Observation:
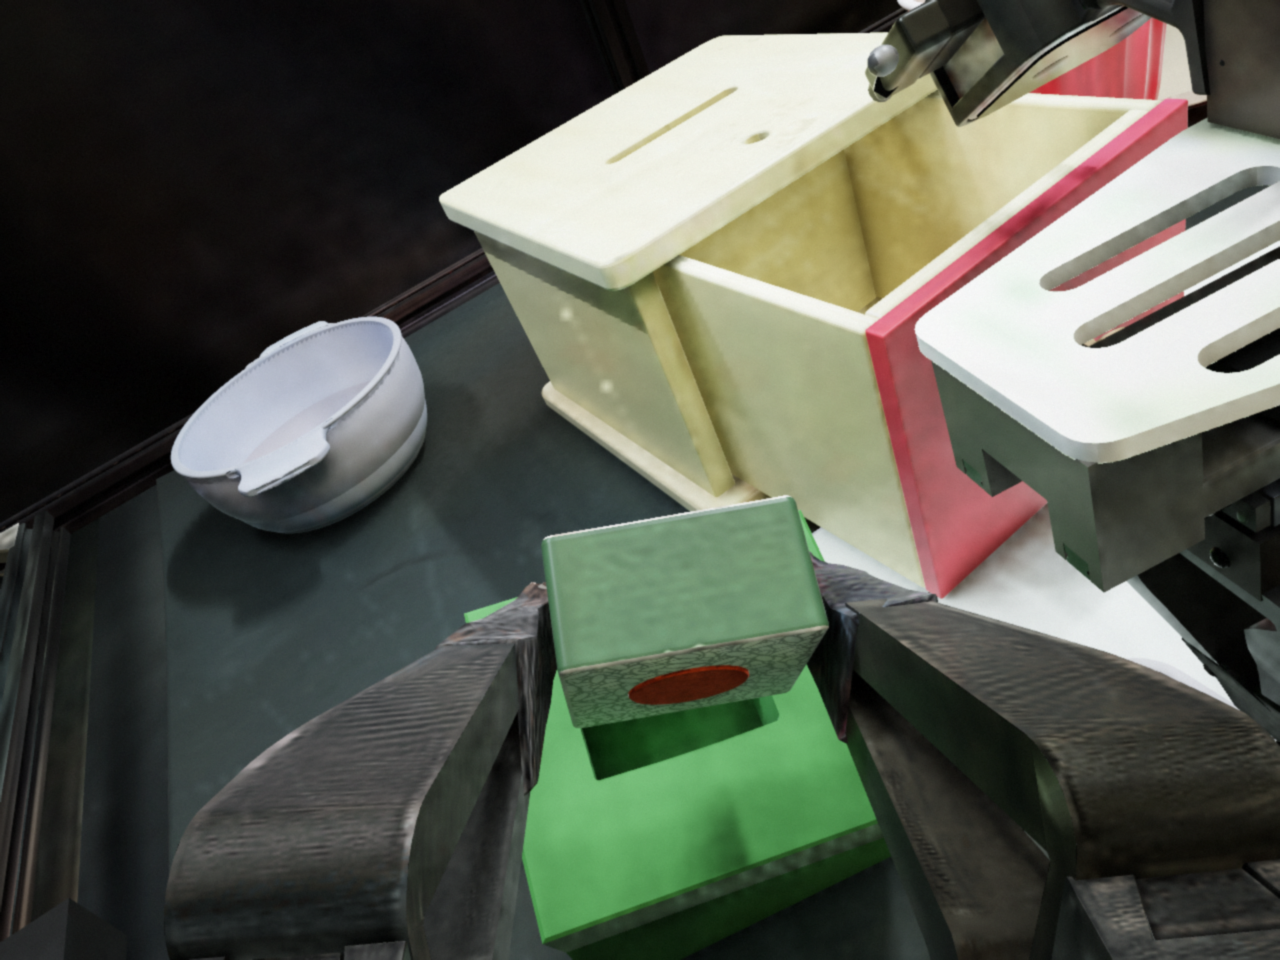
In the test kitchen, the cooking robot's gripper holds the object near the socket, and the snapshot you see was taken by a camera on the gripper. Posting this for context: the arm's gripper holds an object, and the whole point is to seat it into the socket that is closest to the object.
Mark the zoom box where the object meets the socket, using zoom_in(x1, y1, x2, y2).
zoom_in(470, 510, 840, 880)
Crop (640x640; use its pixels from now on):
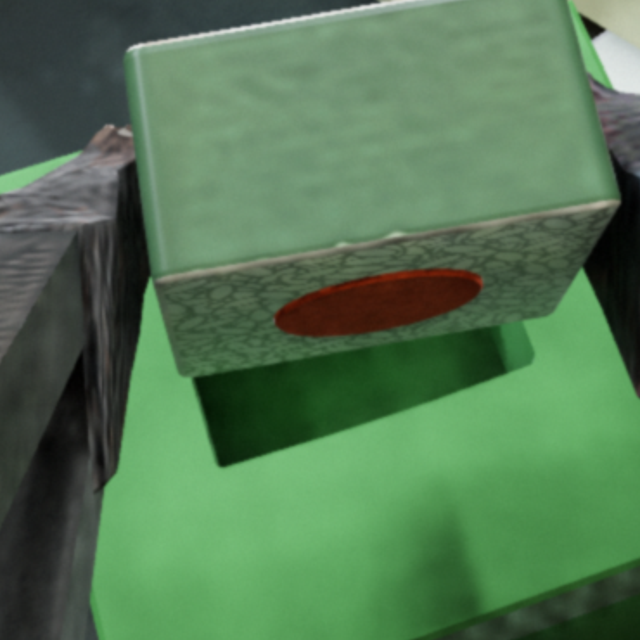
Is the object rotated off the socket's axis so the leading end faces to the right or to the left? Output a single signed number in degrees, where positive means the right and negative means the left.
-1
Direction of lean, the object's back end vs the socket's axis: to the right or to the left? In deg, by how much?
right, 1 degree
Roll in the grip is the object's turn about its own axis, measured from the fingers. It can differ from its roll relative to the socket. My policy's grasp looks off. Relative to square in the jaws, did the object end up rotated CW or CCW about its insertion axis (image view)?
CCW
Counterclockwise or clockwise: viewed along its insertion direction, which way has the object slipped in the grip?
It has slipped counterclockwise in the grip.
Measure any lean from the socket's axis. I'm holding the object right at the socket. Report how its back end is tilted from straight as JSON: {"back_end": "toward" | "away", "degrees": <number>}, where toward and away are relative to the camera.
{"back_end": "toward", "degrees": 4}
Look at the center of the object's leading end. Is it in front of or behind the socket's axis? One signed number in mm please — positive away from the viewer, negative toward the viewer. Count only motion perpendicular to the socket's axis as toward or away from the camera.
-0.3
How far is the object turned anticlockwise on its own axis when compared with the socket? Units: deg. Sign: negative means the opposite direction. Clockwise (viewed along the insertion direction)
-8
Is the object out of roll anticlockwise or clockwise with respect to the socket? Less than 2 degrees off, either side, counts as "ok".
clockwise
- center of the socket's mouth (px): (348, 323)
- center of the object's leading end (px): (348, 242)
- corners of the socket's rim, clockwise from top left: (163, 284), (467, 186), (539, 364), (218, 473)
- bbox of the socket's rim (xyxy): [163, 186, 539, 473]
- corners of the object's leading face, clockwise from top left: (150, 171), (505, 112), (555, 316), (179, 382)
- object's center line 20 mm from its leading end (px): (353, 183)
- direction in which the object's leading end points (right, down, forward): [0.01, 0.43, 0.90]
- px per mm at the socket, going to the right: 8.5
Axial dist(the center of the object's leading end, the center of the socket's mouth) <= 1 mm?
no
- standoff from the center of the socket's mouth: 29.5 mm
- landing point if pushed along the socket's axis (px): (349, 325)
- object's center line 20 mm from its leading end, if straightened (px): (348, 168)
